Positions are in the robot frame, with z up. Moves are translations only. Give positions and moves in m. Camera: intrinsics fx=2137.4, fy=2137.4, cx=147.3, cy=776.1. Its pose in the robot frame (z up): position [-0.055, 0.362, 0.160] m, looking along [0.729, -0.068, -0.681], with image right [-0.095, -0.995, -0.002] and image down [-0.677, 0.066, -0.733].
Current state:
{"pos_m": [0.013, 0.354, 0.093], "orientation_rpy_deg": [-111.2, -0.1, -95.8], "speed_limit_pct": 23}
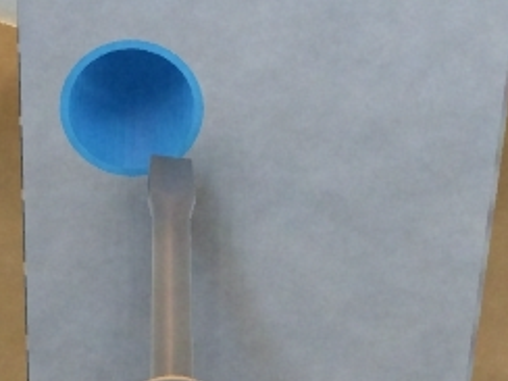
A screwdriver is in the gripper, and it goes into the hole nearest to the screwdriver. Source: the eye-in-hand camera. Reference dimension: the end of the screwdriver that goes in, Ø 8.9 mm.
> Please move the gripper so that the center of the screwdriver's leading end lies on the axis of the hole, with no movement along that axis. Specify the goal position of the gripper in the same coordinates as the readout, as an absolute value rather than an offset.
[0.013, 0.357, 0.096]

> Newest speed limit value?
23%
